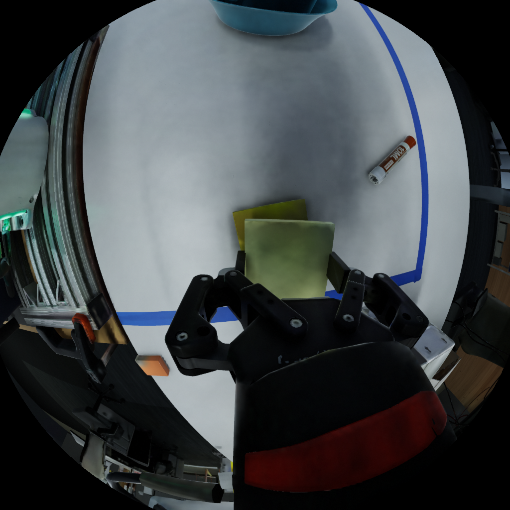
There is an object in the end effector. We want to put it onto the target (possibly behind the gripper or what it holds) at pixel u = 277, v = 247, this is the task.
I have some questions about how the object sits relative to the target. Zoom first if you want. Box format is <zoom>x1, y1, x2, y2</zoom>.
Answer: <zoom>170, 160, 360, 350</zoom>
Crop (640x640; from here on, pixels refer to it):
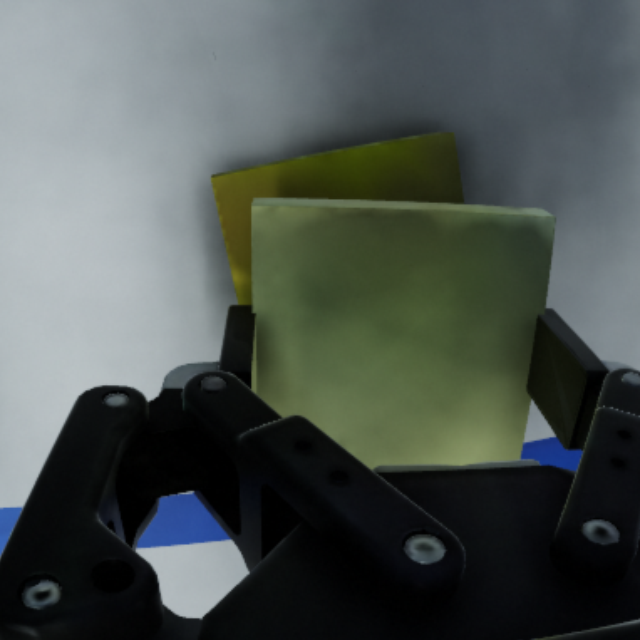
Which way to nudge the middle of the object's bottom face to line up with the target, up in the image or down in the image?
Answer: Up
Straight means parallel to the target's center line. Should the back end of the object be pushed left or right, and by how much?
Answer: Right, 5°
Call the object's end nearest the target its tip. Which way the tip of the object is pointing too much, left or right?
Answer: It points too much to the right.
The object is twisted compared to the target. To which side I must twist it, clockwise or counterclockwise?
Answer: Counterclockwise
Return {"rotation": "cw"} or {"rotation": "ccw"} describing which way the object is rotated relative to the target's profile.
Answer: {"rotation": "cw"}
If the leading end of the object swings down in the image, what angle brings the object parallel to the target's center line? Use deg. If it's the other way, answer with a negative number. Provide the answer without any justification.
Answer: 3
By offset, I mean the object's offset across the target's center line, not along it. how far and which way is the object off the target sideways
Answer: 3.2 mm right
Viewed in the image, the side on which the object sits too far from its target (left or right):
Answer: Right
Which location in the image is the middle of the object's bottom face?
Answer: [396, 341]
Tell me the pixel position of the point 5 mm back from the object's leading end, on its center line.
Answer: [399, 347]
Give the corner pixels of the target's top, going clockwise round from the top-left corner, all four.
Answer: [208, 176], [455, 130], [485, 395], [270, 447]
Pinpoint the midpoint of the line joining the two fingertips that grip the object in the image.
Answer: [392, 326]
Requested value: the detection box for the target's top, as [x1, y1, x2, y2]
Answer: [208, 130, 485, 447]
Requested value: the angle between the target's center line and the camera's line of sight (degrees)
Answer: 19°
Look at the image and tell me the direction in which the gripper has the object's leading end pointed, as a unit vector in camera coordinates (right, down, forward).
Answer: [-0.01, -0.34, 0.94]
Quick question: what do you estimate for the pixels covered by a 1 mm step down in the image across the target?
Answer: 3.1
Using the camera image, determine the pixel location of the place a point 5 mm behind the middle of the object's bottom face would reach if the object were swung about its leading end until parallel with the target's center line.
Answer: [401, 347]
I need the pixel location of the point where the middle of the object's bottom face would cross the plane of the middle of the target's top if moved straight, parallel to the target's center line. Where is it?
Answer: [370, 309]
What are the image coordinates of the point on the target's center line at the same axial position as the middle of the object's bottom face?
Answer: [385, 323]
